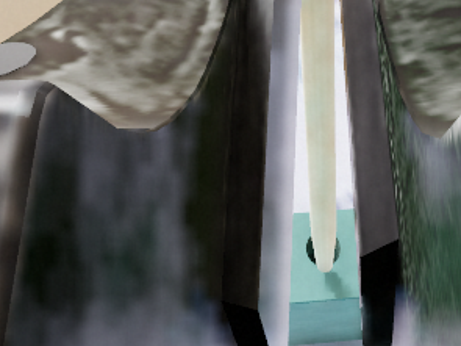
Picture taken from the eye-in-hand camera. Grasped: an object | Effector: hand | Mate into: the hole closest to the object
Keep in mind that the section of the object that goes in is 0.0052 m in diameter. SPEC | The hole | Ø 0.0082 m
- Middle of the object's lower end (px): (324, 265)
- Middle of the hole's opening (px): (323, 248)
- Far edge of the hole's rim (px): (328, 231)
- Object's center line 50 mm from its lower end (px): (322, 177)
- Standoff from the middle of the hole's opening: 2.1 mm
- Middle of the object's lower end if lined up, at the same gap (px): (324, 245)
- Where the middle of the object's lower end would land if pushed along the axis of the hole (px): (324, 268)

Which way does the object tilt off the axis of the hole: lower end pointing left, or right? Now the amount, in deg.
Right, 6.6°

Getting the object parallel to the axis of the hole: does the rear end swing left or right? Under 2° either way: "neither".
Right

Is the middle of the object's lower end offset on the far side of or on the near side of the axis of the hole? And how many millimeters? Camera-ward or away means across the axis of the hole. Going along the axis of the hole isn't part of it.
Near side, 4.3 mm
